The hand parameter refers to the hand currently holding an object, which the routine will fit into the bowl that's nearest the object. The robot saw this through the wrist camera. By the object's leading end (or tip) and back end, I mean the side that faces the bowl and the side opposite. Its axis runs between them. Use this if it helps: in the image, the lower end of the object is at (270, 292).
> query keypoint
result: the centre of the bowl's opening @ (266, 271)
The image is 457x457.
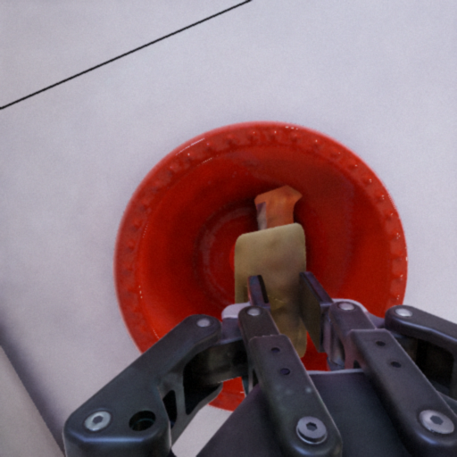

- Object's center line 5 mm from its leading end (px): (272, 295)
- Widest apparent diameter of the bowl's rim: 250 px
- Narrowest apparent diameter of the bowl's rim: 243 px
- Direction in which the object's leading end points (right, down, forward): [-0.08, -0.09, 0.99]
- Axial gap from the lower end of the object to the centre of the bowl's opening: 1.0 mm
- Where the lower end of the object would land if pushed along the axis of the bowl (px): (270, 291)
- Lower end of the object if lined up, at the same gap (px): (266, 272)
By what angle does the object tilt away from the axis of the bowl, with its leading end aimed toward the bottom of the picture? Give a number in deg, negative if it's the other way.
-1
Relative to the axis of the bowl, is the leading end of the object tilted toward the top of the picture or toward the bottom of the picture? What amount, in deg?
1° up
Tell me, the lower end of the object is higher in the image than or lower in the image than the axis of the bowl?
Lower
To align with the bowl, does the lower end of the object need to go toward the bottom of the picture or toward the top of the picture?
Up
